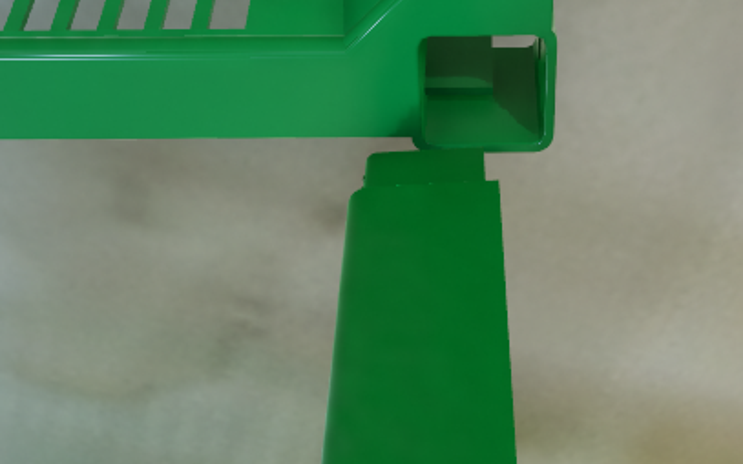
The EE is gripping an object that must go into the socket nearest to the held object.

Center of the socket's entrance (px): (482, 92)
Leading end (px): (428, 199)
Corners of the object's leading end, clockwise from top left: (364, 152), (483, 145), (488, 243), (376, 249)
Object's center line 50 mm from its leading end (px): (424, 460)
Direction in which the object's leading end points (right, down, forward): [-0.01, -0.61, 0.80]
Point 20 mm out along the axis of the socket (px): (482, 181)
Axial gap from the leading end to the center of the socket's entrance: 0.33 cm
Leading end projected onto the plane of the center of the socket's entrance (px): (429, 185)
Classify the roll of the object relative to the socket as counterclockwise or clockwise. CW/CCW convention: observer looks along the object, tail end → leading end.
Counterclockwise
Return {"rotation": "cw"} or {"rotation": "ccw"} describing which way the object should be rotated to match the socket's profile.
{"rotation": "cw"}
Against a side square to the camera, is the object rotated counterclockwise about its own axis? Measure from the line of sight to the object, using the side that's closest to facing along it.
Yes
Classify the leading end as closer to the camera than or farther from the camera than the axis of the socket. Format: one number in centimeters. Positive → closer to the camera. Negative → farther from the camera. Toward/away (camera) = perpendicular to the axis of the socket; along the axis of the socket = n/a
-1.47
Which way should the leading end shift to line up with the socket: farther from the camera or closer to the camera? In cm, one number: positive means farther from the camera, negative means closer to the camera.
-1.47
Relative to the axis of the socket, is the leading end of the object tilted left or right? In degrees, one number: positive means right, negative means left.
-1
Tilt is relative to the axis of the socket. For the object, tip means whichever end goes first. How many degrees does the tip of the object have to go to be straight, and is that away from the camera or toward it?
3°, toward the camera
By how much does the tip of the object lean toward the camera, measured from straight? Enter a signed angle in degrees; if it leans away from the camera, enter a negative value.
-3°
